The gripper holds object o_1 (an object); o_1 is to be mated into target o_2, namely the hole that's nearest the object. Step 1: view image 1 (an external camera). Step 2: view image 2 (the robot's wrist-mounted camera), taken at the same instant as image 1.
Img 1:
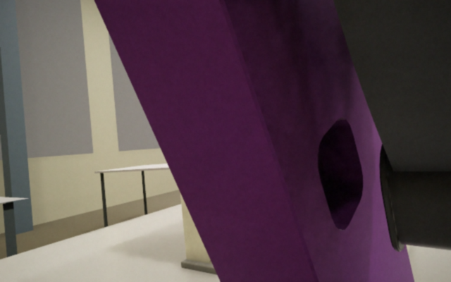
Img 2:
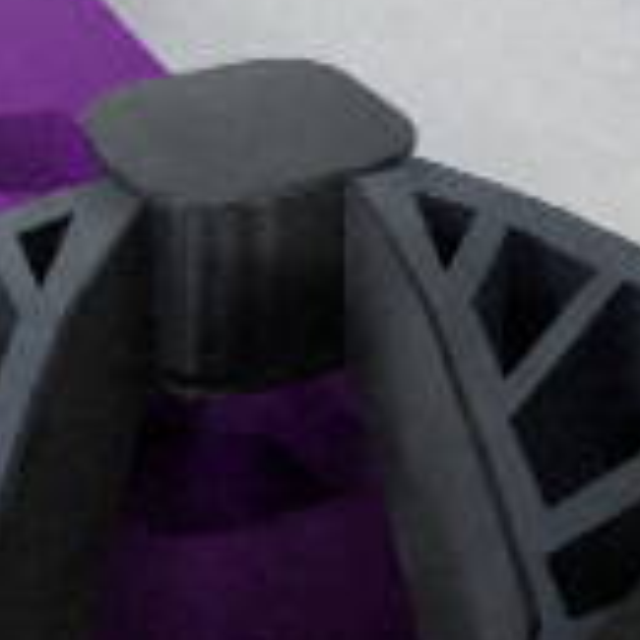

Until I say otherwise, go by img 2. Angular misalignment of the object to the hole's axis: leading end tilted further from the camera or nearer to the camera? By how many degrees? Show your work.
If it were straight, the object would be seen about 56° from end-on
It's seen about 57° from end-on
Its tail end leans 57 - 56 = 1° further from the camera, so its leading end points nearer to the camera
So: 1° nearer

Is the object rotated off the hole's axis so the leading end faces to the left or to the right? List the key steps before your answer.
Leading end at (250, 317)
20 mm back along its center line: (244, 130)
If it were straight, that would be at (260, 131)
The difference has a component of 16.3 px to the left
At about 11.2 px/mm, that's 16.3 / 11.2 = 1.5 mm
Its tail end leans asin(1.5 / 20) = 4° that way, so its leading end points to the right
So: right

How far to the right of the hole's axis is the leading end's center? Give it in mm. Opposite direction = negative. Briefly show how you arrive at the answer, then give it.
Leading end at (250, 317), hole at (214, 431)
Gap along the axis ≈ 12.2 mm
Pushed straight in, it lands at (244, 415)
Its miss has a component of 29.2 px to the right
Scale that way ≈ 10.17 px/mm
Offset = 29.2 / 10.17 = 2.9 mm
So: 2.9

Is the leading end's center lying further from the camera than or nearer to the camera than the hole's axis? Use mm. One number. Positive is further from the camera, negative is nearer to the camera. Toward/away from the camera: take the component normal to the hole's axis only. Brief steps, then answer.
Img 2: leading end at (250, 317), hole at (214, 431)
Img 1: leading end at (389, 183), hole at (343, 171)
Let g be the gap along the axis, d the offset away from img 2's camera, and s the offset to the right in img 2
s ≈ 2.9 mm
In img 2 it looks 11.3 mm out along the axis: 0.78 g + 0.62 d - 0.01 s = 11.3
In img 1 it looks 3.0 mm across the axis (down is positive): 1.0 d + 0.08 s = 3.0
Solving: g = 12.3 mm, d = 2.8 mm
So: 2.8

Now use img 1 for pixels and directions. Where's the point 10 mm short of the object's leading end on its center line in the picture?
(438, 184)

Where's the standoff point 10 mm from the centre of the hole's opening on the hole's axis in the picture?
(381, 171)

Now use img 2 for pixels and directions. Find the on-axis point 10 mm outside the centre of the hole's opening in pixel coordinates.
(218, 350)

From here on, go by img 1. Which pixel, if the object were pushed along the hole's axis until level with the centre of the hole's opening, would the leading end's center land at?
(340, 182)
